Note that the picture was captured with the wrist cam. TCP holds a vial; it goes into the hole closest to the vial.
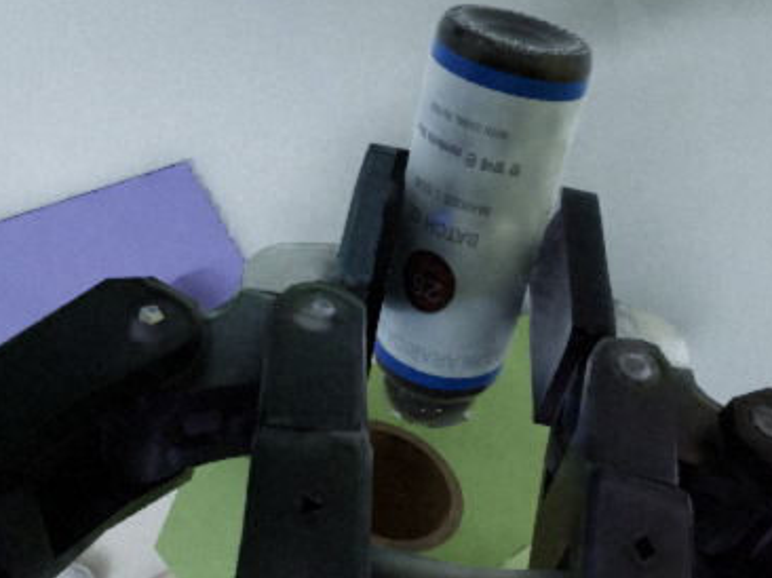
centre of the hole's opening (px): (386, 481)
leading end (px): (427, 394)
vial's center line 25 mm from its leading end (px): (455, 284)
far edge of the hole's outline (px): (409, 441)
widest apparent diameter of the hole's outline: 142 px
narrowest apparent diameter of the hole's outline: 100 px
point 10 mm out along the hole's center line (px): (406, 447)
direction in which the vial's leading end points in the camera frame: [-0.25, 0.84, 0.48]
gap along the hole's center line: 24 mm
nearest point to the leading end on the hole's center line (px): (436, 396)
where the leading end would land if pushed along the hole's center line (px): (378, 479)
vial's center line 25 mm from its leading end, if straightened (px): (486, 292)
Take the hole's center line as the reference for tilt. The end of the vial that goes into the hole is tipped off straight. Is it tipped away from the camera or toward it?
away
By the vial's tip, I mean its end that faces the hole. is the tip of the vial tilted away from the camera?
yes
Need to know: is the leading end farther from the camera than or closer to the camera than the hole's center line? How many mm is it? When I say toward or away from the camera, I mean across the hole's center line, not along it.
1 mm closer
